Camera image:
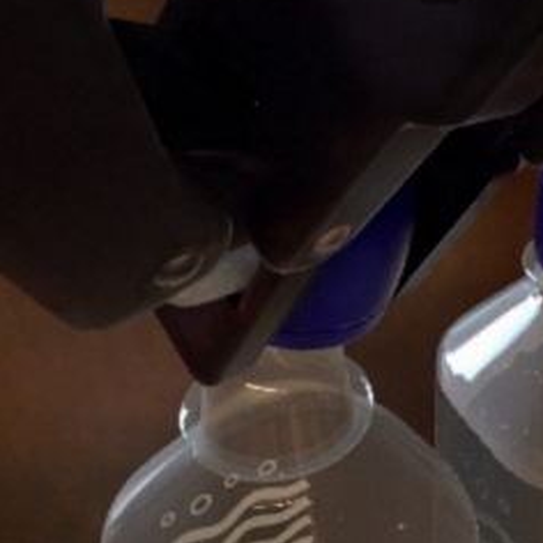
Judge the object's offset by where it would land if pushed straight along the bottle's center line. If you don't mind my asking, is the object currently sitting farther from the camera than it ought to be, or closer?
closer
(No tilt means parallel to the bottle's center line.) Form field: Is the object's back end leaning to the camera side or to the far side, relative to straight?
The back end leans 9.3° to the camera side.
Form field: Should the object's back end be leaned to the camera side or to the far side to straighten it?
The back end should be leaned 9.3° to the far side.
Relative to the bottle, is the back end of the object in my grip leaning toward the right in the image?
Yes
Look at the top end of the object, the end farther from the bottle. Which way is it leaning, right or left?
Right
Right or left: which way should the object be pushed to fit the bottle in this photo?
It should be pushed to the left.
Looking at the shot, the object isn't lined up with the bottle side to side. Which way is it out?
Right
